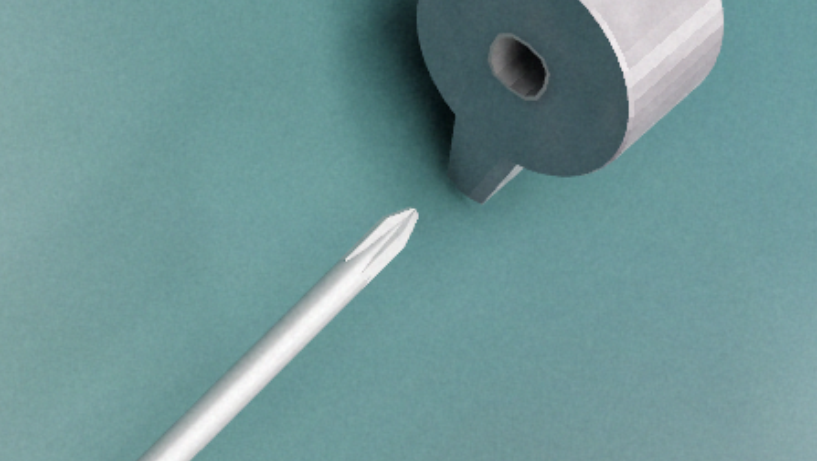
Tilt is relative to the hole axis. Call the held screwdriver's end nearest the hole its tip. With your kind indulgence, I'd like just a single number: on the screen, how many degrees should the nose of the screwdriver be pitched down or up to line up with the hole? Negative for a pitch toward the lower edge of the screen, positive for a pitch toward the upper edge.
-4.0°
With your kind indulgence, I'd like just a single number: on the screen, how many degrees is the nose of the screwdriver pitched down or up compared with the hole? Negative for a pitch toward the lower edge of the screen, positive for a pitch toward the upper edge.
+4.0°
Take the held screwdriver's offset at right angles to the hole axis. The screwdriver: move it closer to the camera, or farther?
Farther
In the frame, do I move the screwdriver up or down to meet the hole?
up
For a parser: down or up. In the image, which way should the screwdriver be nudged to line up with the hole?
up
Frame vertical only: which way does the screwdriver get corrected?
Toward the top
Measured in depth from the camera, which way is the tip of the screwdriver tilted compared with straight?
Toward the camera
